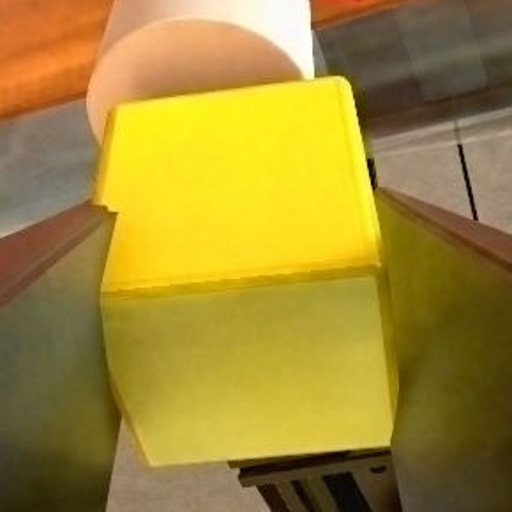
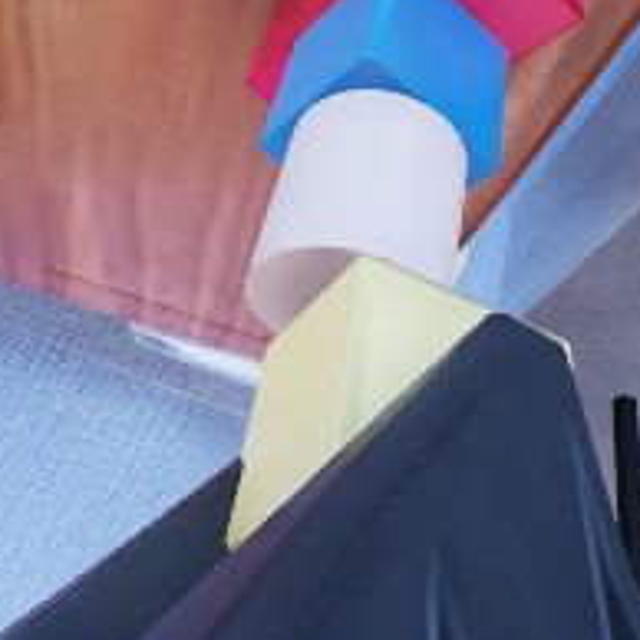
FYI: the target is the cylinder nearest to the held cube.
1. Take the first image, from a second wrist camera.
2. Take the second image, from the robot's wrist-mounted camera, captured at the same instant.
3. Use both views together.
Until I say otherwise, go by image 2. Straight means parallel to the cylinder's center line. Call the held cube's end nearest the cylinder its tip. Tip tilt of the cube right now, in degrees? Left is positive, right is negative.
+3°
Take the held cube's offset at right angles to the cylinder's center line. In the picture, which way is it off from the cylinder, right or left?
right
